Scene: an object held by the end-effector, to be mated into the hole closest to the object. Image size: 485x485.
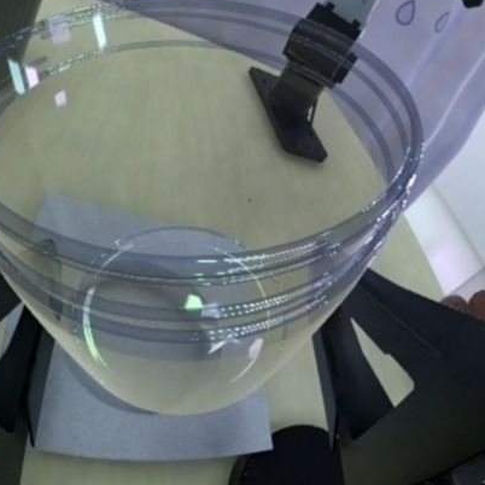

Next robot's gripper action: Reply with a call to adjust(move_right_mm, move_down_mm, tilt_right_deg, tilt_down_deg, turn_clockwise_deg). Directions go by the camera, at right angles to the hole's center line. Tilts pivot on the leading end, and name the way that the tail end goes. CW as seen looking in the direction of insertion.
adjust(-1.1, -4.8, 22, 0, 0)
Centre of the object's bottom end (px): [180, 312]
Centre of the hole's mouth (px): [144, 332]
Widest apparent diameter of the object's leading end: 201 px
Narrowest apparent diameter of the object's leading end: 175 px
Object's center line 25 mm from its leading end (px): [180, 282]
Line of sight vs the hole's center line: 25 deg
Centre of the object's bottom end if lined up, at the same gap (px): [177, 300]
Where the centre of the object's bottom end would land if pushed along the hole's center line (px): [145, 341]
